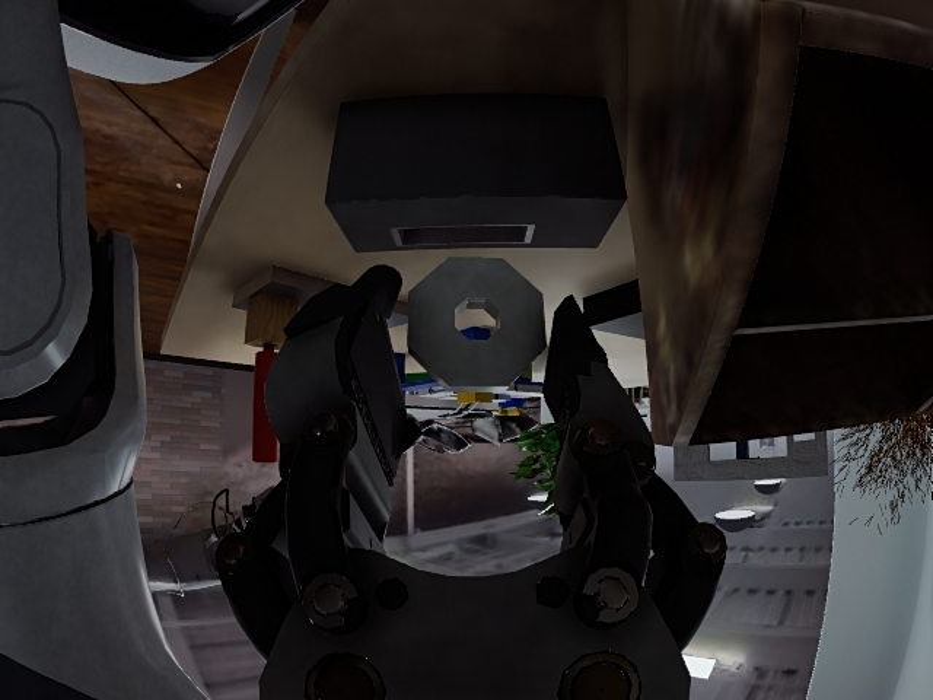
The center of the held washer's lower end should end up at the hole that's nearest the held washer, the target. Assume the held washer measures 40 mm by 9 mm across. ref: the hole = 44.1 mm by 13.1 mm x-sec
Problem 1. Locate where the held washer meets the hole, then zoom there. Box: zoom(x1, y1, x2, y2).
zoom(320, 110, 630, 420)
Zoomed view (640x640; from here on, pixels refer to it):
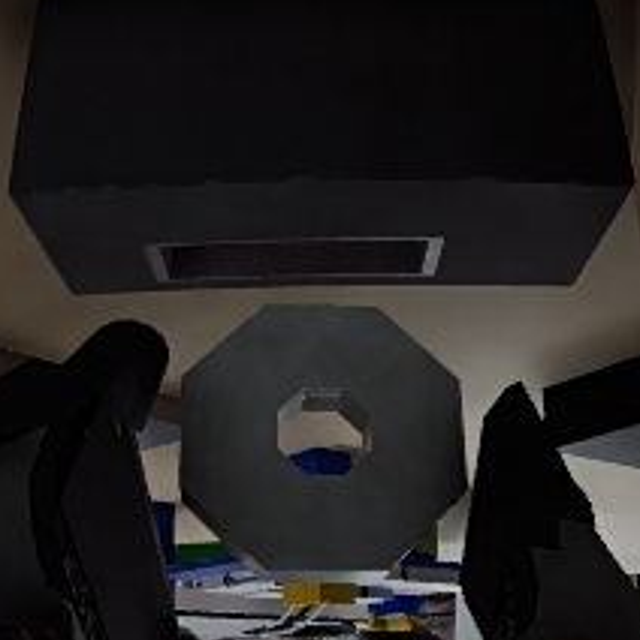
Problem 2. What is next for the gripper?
Tilt the held washer's back end 5 degrees away from the viewer, pivoting on its leading end. Twist it 5 degrees anticlockwise, as seen from its back end. Move the held washer 4 mm to the left and 10 mm away from the viewer. Then guide it straight in.
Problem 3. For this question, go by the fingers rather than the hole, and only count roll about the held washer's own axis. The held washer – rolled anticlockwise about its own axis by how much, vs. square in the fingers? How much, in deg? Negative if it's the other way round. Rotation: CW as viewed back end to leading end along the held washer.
-6
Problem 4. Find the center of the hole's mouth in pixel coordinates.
[294, 258]
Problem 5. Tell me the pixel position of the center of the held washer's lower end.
[318, 317]
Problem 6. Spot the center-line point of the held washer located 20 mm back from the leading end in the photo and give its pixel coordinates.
[321, 440]
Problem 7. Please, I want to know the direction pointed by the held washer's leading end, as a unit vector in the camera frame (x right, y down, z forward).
[-0.01, -0.96, 0.28]
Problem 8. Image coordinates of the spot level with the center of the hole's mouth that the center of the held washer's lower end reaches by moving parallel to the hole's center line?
[316, 230]
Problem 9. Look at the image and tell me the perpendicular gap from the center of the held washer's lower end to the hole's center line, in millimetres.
11
